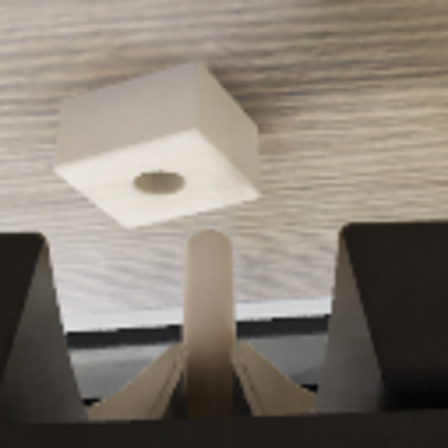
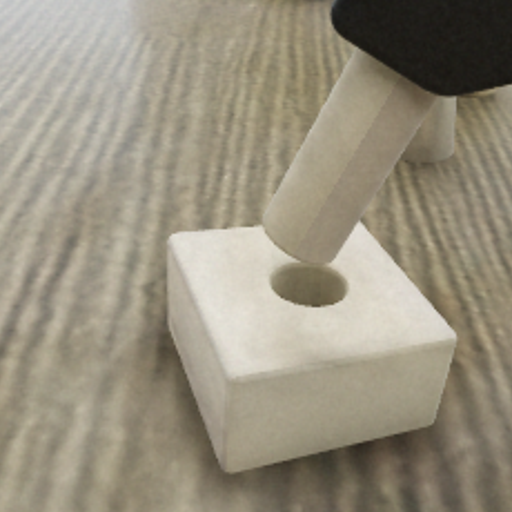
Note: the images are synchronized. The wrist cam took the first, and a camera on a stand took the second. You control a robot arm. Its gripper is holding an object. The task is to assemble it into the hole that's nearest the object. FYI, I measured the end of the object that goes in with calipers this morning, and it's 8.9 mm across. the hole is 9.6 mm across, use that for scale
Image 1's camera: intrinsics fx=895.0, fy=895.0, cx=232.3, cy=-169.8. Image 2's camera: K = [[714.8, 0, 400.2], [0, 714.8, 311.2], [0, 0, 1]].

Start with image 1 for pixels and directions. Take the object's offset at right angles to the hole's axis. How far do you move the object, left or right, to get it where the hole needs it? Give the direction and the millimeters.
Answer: 9.3 mm left
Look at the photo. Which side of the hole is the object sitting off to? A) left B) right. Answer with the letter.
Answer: B
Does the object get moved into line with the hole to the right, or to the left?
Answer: left
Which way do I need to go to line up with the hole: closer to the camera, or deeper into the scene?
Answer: Closer to the camera.
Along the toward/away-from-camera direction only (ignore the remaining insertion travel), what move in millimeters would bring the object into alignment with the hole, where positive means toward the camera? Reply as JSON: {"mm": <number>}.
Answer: {"mm": 1.5}
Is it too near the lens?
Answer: No
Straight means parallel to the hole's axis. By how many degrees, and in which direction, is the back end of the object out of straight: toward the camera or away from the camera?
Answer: 22°, toward the camera
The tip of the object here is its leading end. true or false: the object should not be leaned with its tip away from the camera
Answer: true
